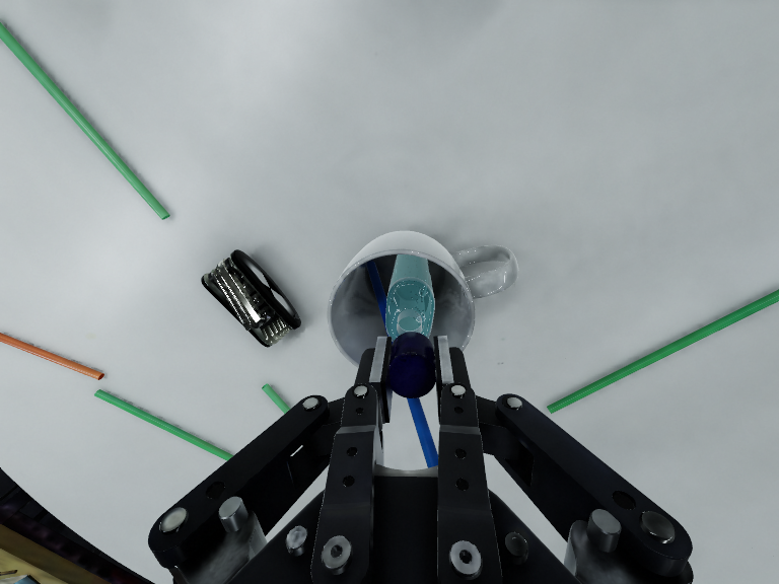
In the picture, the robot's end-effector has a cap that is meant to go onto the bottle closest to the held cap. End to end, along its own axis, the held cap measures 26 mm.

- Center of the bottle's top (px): (410, 320)
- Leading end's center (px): (412, 351)
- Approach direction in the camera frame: [0.08, -0.38, 0.92]
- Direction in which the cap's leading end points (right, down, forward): [0.09, -0.27, 0.96]
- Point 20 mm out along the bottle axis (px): (409, 336)
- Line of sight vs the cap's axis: 26°
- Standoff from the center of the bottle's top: 34.2 mm
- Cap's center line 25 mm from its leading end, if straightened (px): (411, 380)
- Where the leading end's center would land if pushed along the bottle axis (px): (412, 321)
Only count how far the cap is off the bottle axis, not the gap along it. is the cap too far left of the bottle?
no
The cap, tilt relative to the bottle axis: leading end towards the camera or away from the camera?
Away
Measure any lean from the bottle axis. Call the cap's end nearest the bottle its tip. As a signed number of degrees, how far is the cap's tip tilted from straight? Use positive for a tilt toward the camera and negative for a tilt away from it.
-7°
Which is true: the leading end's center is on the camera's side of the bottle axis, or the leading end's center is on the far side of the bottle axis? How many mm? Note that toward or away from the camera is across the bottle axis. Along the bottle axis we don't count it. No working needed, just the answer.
Far side, 0.5 mm
